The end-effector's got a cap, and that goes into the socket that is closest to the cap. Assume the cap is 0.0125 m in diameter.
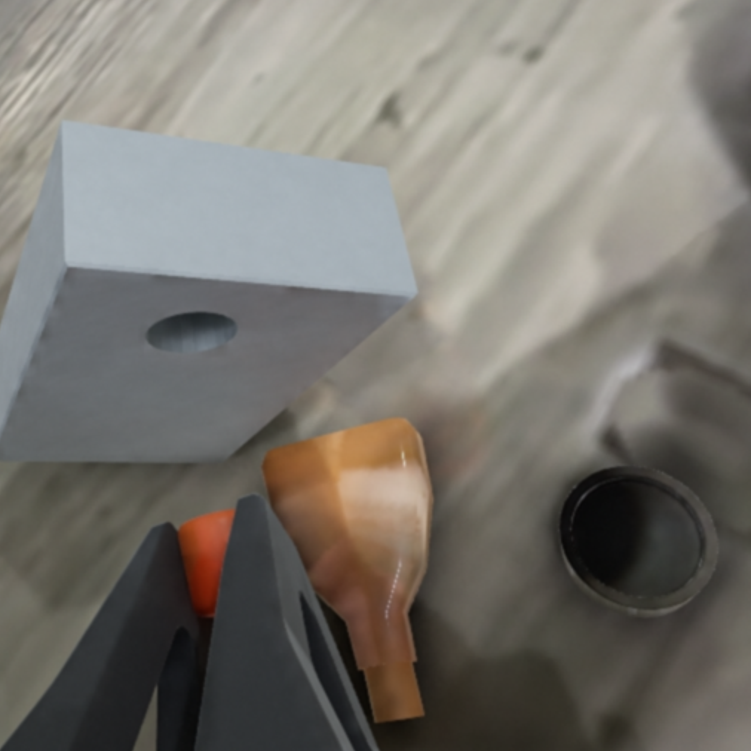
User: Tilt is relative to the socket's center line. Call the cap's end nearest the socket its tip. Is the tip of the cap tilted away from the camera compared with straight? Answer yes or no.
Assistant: no
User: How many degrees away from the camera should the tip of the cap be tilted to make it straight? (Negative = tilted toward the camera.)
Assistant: 3°
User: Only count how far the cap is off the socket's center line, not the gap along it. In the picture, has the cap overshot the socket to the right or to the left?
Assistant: It has overshot to the right.
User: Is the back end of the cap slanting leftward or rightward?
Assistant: It slants rightward.
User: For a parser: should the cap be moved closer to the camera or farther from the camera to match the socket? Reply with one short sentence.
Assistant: It should be moved closer to the camera.
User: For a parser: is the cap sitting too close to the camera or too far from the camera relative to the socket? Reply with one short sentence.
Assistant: It is too far from the camera.
